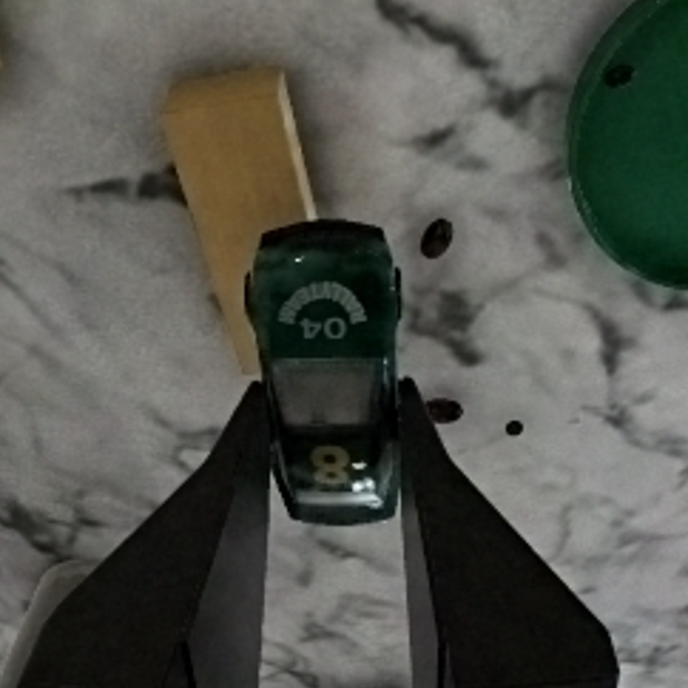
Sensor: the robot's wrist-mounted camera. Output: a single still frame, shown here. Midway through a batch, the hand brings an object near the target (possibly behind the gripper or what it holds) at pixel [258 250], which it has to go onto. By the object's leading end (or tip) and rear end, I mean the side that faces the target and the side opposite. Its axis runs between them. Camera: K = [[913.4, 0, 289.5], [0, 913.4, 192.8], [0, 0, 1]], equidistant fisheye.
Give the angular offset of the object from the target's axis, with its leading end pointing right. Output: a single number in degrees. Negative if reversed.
1
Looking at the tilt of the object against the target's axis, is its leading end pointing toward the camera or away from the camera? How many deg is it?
0°
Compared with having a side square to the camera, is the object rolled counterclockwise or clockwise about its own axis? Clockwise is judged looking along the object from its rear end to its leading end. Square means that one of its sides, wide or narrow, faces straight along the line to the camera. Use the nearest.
counterclockwise
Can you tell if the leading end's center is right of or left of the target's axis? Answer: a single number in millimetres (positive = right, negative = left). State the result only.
16.3
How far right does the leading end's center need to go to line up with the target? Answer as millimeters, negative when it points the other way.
-16.3
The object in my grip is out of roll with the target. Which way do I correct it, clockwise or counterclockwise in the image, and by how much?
Counterclockwise, by 6°.
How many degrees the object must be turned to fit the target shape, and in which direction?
6° counterclockwise
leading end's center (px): [331, 352]
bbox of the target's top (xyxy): [155, 90, 344, 378]
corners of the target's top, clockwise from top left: [155, 112], [278, 90], [344, 365], [242, 378]
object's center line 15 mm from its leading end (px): [329, 406]
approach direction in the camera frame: [0.04, -0.53, 0.84]
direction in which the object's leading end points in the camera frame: [0.05, -0.53, 0.85]
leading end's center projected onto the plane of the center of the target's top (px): [331, 258]
